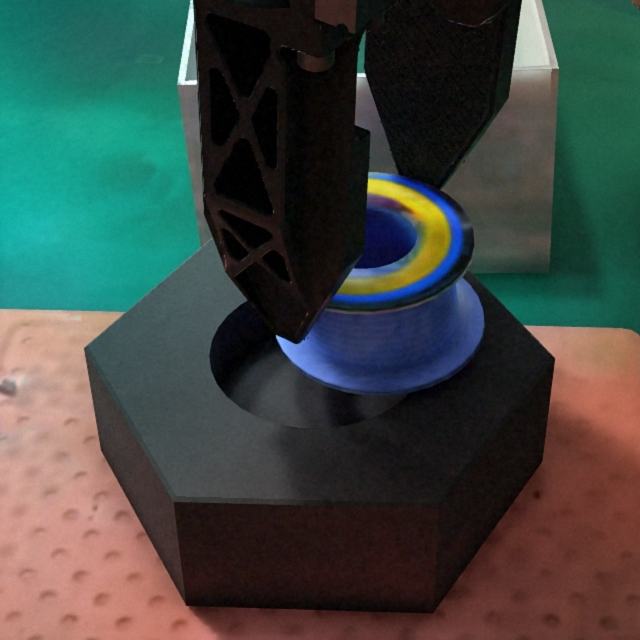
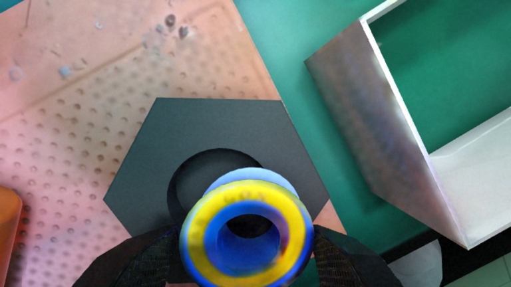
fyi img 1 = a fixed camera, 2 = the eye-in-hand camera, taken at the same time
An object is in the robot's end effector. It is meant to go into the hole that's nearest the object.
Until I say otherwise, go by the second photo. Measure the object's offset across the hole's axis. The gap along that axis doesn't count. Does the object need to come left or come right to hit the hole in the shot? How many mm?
Left, 12.4 mm
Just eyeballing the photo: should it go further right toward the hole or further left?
It should go further left.
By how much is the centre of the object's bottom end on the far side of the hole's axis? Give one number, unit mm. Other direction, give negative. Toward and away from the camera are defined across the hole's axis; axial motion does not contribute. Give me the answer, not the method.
6.7
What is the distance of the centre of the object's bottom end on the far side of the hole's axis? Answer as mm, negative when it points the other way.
6.7
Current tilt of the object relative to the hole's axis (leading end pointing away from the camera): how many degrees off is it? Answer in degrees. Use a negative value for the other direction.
1
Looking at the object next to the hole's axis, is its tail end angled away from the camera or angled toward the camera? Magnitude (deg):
toward, 1°
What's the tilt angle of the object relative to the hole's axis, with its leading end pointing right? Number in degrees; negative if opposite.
0
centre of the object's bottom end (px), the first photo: (379, 322)
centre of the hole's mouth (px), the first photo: (317, 350)
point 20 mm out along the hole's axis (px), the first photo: (315, 272)
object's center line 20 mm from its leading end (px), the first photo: (378, 243)
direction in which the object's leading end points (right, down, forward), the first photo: [0.04, 0.77, 0.64]
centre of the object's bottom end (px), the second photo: (250, 215)
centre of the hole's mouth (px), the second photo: (220, 198)
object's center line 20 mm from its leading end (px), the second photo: (252, 245)
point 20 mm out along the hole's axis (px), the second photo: (216, 225)
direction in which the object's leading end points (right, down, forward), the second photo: [-0.07, -0.18, 0.98]
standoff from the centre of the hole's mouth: 1.7 mm
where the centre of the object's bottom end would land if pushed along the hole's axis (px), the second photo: (249, 213)
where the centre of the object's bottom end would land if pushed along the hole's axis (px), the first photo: (379, 329)
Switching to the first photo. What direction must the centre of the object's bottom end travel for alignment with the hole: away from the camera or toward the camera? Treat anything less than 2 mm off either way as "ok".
toward
